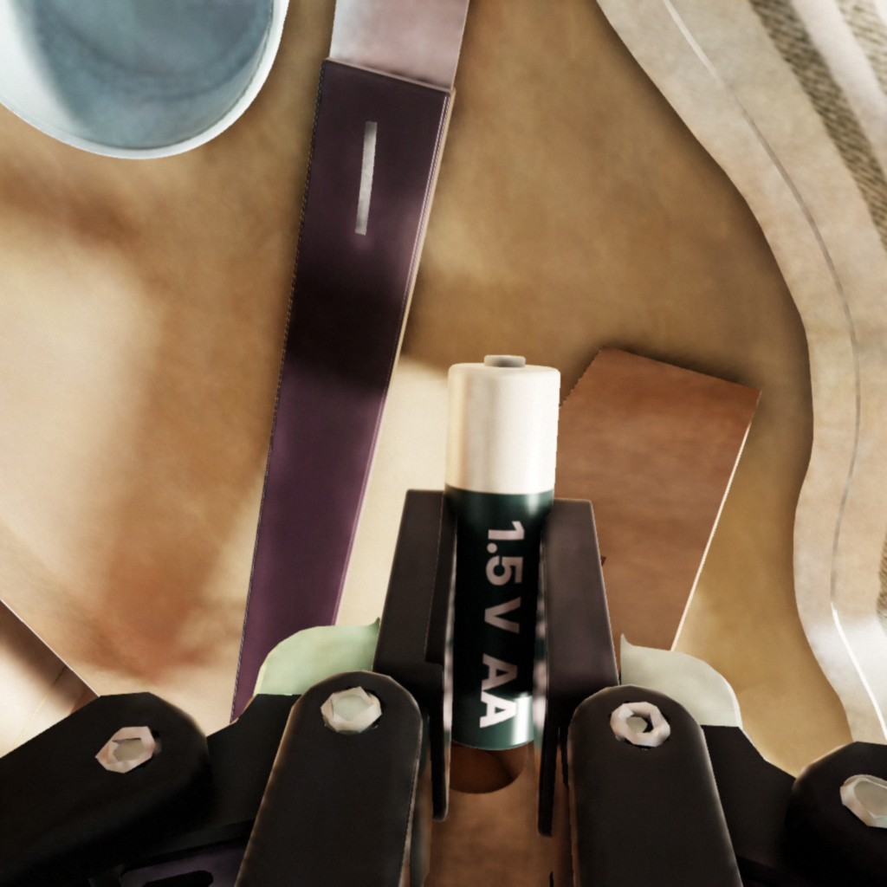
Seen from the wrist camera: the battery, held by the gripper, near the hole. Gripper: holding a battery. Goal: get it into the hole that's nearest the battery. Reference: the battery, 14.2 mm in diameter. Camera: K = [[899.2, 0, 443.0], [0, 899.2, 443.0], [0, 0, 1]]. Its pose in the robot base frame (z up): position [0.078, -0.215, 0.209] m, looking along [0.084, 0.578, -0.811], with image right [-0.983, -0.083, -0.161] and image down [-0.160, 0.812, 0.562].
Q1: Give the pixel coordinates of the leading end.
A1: (487, 730)
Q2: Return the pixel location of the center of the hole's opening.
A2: (472, 742)
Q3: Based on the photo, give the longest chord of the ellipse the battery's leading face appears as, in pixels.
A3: 105 px
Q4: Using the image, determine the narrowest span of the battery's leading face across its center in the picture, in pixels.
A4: 48 px
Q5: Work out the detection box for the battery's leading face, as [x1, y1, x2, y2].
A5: [435, 707, 540, 756]
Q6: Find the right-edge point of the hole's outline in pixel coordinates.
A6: (528, 754)
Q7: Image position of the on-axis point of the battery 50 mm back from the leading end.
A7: (504, 359)
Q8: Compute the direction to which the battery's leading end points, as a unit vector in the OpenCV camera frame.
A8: [-0.04, 0.99, 0.14]
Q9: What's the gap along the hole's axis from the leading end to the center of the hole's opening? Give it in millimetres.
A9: 3.1 mm
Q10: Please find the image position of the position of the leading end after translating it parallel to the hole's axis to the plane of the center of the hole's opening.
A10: (485, 744)
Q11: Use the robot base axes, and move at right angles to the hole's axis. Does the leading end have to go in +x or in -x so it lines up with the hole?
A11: +x
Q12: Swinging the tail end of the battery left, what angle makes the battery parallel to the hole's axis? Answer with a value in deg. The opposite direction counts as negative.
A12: -7
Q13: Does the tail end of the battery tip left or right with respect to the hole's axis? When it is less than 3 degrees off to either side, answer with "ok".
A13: left
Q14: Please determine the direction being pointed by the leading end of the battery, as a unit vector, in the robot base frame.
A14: [-0.11, 0.89, 0.44]
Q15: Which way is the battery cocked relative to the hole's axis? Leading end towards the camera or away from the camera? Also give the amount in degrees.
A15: towards, 26 degrees
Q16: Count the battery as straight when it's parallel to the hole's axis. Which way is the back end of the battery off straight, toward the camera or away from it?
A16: Away from the camera, by 26°.
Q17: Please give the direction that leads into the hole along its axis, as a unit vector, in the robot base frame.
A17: [0.00, 1.00, 0.00]
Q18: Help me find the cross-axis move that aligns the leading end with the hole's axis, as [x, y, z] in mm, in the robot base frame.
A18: [1.8, 0.0, 0.1]
